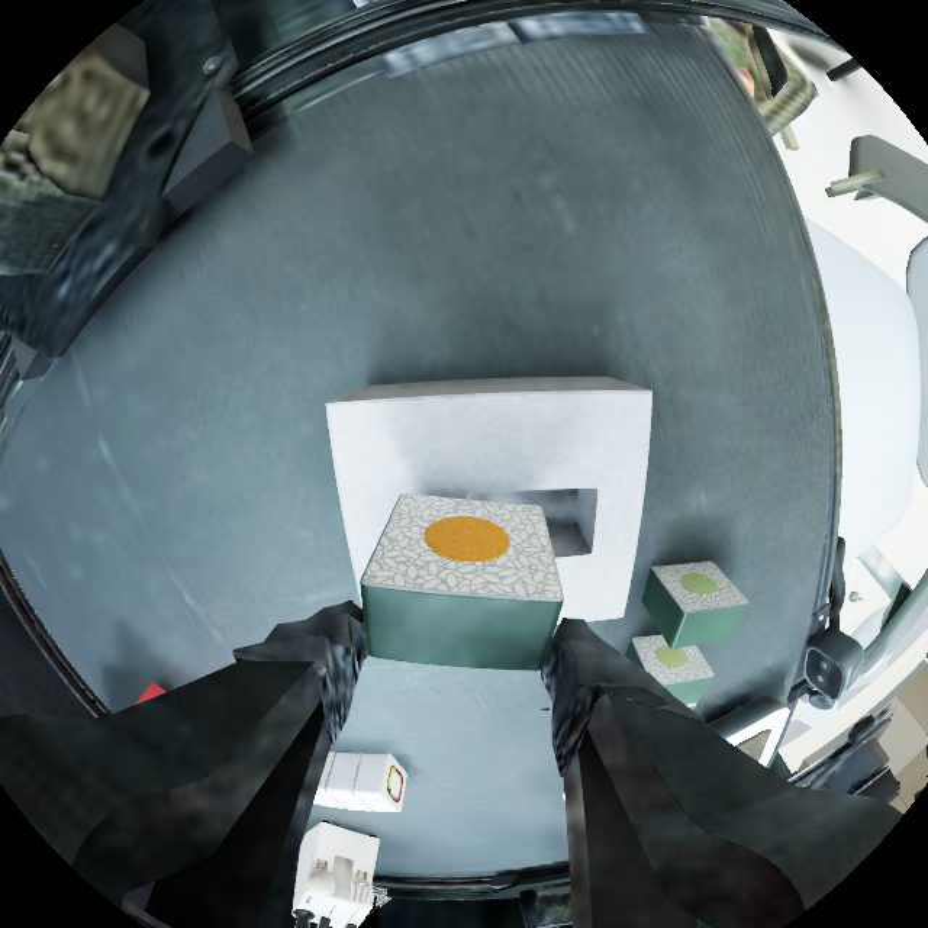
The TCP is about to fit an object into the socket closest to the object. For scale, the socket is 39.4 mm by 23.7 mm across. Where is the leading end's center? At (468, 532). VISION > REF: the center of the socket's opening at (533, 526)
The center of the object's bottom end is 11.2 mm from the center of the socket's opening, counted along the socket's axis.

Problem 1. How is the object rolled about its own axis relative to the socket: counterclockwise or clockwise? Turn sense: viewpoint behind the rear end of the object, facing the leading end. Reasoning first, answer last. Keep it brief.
Across its leading end, its midline runs from (400, 525) to (535, 537)
Matched to the socket, that would run from (400, 533) to (536, 530)
So it's rolled about 7° clockwise
So: Clockwise
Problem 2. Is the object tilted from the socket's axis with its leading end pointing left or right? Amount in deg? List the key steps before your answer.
Leading end at (468, 532)
30 mm back along its center line: (462, 608)
If it were straight, that would be at (465, 601)
The difference has a component of 4.8 px left
At about 4.87 px/mm, that's 4.8 / 4.87 = 1.0 mm
Its rear end leans asin(1.0 / 30) = 2° that way, so its leading end points right
So: Right, 2°
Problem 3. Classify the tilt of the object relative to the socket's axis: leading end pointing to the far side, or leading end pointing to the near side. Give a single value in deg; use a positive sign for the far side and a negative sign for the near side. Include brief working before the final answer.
If it were straight, the object would be seen about 28° from end-on
It's seen about 32° from end-on
Its rear end leans 32 - 28 = 4° to the far side, so its leading end points to the near side
So: -4
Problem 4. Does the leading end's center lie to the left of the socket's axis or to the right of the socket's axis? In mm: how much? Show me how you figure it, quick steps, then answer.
Leading end at (468, 532), socket at (533, 526)
Gap along the axis ≈ 11.2 mm
Pushed straight in, it lands at (468, 514)
Its miss has a component of 62.2 px left
Scale that way ≈ 3.35 px/mm
Offset = 62.2 / 3.35 = 18.6 mm
So: Left, 18.6 mm
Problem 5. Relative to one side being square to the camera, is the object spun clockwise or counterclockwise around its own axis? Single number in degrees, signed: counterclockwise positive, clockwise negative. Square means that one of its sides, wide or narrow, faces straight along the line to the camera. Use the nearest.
-1
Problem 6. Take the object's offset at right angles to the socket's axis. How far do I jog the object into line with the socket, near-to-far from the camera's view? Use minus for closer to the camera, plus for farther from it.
+6.8 mm
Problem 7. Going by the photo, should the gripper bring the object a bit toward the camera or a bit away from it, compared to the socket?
A bit away from the camera, 6.8 mm.
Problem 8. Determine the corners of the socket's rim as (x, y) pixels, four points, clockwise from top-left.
(465, 492), (598, 486), (592, 555), (469, 562)
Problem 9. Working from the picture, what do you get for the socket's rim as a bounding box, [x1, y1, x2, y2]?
[465, 486, 598, 562]
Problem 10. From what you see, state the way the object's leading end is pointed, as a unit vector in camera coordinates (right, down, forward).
[0.05, -0.37, 0.93]
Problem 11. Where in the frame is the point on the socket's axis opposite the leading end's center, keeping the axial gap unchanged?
(538, 544)
